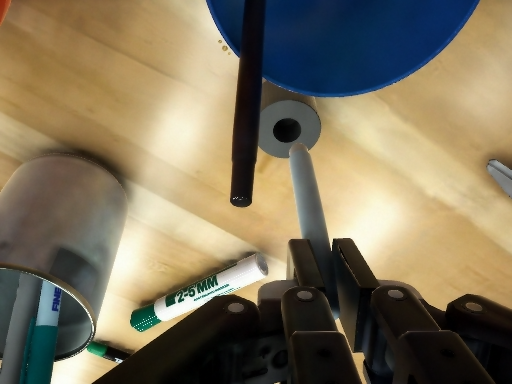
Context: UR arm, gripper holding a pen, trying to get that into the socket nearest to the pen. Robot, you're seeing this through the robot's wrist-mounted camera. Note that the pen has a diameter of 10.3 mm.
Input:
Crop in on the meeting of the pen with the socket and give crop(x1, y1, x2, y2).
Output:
crop(230, 60, 350, 180)
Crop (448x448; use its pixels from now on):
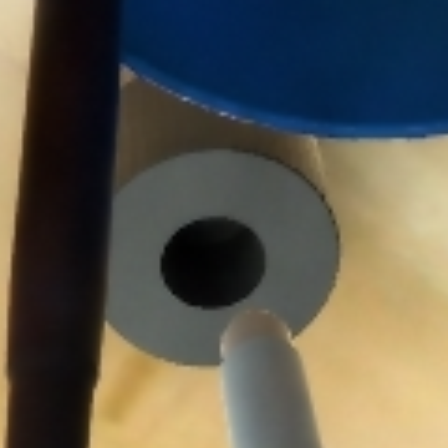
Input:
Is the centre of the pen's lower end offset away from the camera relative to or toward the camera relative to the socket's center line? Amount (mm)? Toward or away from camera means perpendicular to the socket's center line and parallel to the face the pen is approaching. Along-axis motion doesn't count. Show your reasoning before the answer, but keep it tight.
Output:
Leading end at (249, 308), socket at (213, 263)
Gap along the axis ≈ 15.7 mm
Pushed straight in, it lands at (239, 245)
Its miss has a component of 13.7 px toward the camera
Scale that way ≈ 6.36 px/mm
Offset = 13.7 / 6.36 = 2.2 mm
So: 2.2 mm toward
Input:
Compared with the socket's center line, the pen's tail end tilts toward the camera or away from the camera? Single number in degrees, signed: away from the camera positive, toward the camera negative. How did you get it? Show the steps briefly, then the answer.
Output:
If it were straight, the pen would be seen about 33° from end-on
It's seen about 33° from end-on
Its tail end leans 33 - 33 = 0°
So: 0
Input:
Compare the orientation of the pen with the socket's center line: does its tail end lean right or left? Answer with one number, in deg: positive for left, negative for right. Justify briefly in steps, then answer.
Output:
Leading end at (249, 308)
20 mm back along its center line: (266, 397)
If it were straight, that would be at (263, 398)
The difference has a component of 3.2 px right
At about 8.43 px/mm, that's 3.2 / 8.43 = 0.4 mm
Its tail end leans asin(0.4 / 20) = 1° that way, so its leading end points left
So: -1
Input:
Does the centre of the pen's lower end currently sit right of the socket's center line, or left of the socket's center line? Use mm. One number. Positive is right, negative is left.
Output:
+3.9
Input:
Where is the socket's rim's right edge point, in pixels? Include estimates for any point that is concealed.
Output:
(265, 255)
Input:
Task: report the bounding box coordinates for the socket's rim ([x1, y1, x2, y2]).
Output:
[160, 217, 266, 308]
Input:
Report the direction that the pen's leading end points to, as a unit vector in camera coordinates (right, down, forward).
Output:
[-0.03, -0.61, 0.79]
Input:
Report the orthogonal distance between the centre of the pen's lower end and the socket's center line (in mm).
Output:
4.5
